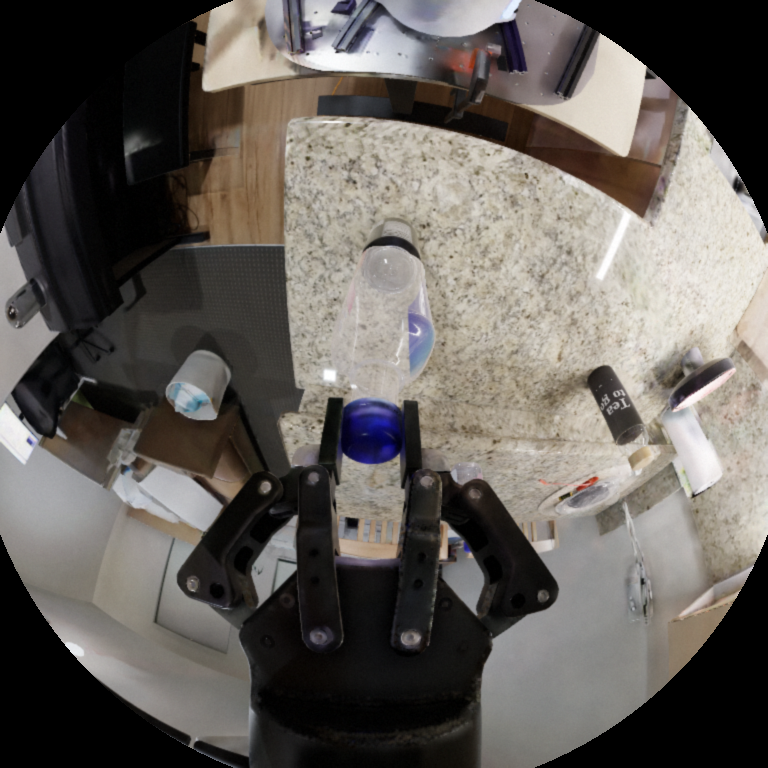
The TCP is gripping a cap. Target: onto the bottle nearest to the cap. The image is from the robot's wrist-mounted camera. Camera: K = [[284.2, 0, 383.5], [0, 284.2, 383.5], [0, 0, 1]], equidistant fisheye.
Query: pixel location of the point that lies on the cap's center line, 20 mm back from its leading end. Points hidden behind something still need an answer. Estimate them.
(370,451)
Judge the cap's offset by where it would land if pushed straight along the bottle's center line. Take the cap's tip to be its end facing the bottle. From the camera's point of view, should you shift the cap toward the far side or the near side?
The far side
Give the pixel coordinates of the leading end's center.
(371,417)
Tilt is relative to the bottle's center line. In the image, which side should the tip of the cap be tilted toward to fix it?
Right
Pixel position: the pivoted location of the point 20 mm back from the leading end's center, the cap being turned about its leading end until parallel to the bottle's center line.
(368,451)
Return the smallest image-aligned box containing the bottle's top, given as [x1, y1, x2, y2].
[349, 392, 398, 423]
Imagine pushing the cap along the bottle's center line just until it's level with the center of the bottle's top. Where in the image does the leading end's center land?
(373,406)
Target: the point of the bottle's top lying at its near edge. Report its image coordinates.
(375,392)
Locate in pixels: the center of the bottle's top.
(373,408)
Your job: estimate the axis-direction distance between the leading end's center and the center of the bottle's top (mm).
7.2 mm
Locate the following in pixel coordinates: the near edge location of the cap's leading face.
(374,396)
